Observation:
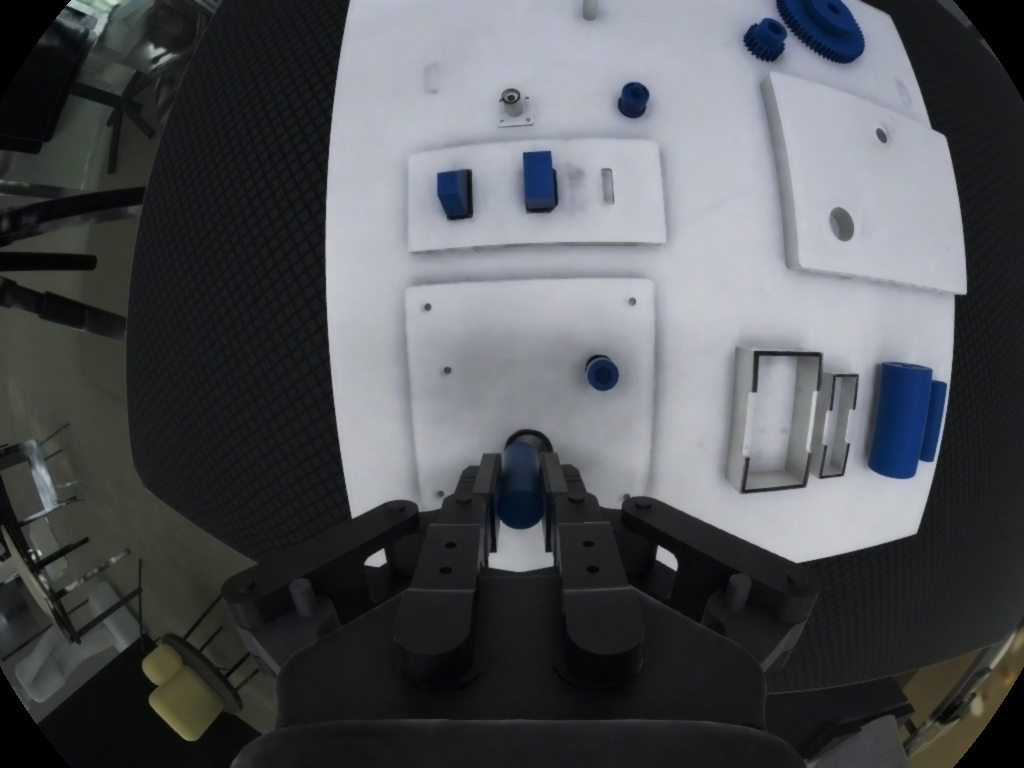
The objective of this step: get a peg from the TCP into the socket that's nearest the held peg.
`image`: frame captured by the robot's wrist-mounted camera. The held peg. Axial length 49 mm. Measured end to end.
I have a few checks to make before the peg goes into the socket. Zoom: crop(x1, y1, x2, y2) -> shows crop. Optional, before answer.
crop(440, 400, 560, 520)
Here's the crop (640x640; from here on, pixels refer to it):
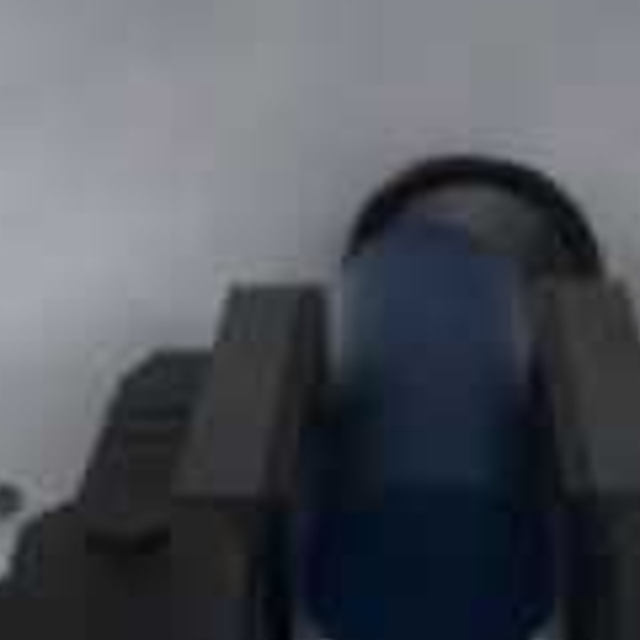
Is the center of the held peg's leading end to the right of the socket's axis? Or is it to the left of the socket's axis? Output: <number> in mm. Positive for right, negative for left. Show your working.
Leading end at (429, 306), socket at (471, 280)
Gap along the axis ≈ 4.4 mm
Pushed straight in, it lands at (434, 288)
Its miss has a component of 33.5 px left
Scale that way ≈ 11.67 px/mm
Offset = 33.5 / 11.67 = 2.9 mm
Answer: -2.9
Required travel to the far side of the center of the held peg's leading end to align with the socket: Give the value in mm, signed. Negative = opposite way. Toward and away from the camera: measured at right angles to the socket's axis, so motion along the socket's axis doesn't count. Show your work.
Leading end at (429, 306), socket at (471, 280)
Gap along the axis ≈ 4.4 mm
Pushed straight in, it lands at (434, 288)
Its miss has a component of 17.8 px to the far side
Scale that way ≈ 10.9 px/mm
Offset = 17.8 / 10.9 = 1.6 mm
Answer: -1.6
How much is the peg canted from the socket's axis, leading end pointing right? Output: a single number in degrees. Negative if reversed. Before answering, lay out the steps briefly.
Leading end at (429, 306)
30 mm back along its center line: (429, 460)
If it were straight, that would be at (385, 451)
The difference has a component of 45.1 px right
At about 14.12 px/mm, that's 45.1 / 14.12 = 3.2 mm
Its back end leans asin(3.2 / 30) = 6° that way, so its leading end points left
Answer: -6
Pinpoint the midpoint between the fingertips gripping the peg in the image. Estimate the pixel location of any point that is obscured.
(429, 446)
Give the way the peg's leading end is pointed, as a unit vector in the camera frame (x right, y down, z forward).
[0.02, -0.19, 0.98]
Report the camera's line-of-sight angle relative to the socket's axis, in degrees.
20°
